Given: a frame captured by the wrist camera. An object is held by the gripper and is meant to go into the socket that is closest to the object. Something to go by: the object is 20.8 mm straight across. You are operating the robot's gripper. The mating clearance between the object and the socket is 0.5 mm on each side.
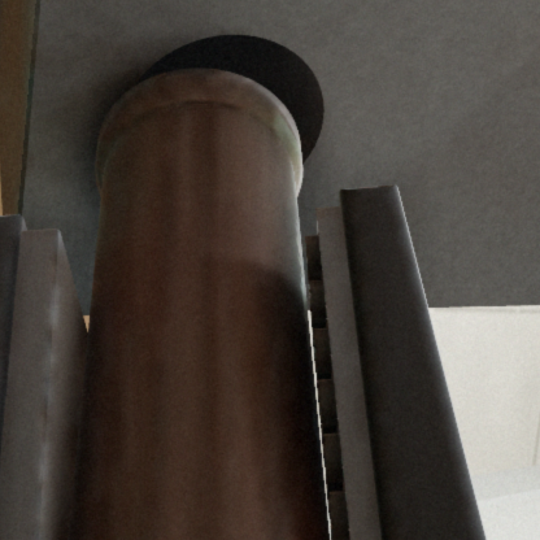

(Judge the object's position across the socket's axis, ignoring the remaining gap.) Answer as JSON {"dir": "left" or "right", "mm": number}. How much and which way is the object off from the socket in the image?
{"dir": "left", "mm": 3.1}

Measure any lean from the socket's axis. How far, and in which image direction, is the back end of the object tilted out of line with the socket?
10° to the left

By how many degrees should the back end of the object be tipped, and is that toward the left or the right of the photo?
10°, toward the right.

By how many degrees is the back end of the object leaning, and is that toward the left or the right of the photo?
10°, toward the left.
